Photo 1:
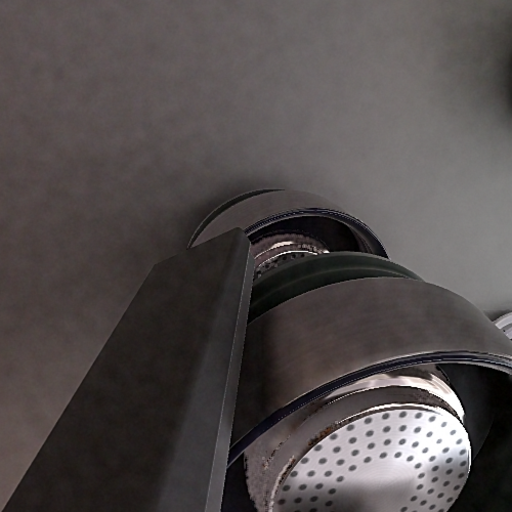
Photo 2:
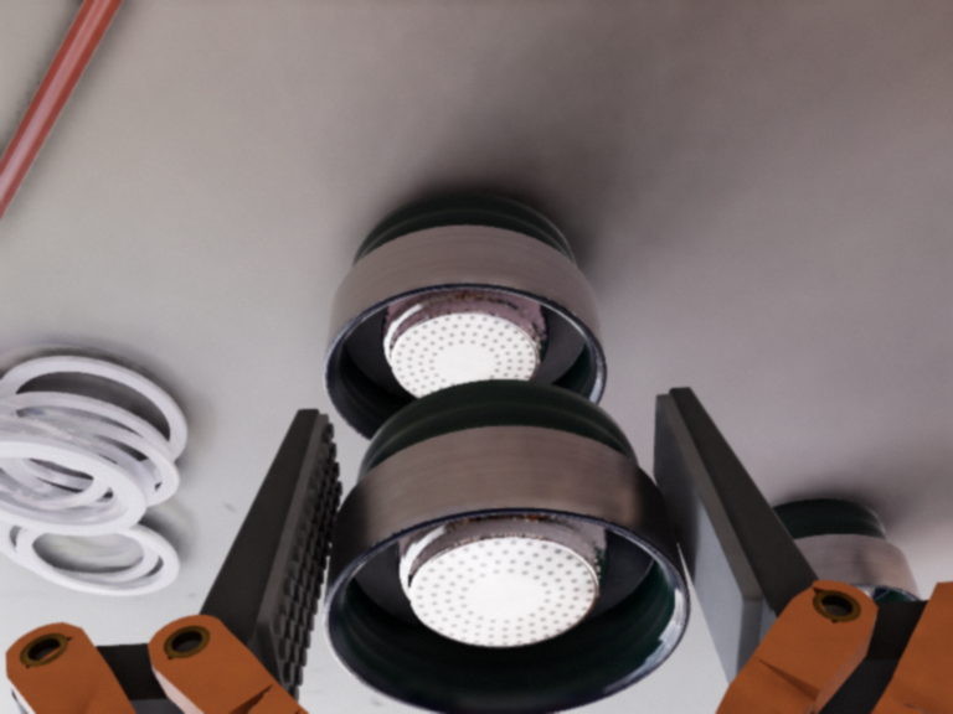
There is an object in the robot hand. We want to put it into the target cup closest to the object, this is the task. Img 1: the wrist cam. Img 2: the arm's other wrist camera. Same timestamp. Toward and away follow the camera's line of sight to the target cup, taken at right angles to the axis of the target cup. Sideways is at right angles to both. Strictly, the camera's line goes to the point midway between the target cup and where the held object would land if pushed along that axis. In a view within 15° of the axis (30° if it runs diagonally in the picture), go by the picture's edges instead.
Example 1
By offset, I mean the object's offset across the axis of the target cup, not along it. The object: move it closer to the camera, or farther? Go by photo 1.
Farther
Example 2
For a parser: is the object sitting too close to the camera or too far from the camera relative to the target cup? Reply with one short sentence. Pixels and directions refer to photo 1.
It is too close to the camera.
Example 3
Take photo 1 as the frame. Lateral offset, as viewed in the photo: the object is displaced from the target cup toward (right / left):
Left
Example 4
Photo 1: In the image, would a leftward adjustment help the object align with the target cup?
No
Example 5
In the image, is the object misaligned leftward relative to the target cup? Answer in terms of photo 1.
Yes
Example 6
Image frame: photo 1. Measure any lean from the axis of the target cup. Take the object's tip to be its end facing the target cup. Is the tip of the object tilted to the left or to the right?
The tip is tilted to the right.
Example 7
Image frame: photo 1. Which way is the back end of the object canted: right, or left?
It's canted left.
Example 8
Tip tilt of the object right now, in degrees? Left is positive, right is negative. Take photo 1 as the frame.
-9°
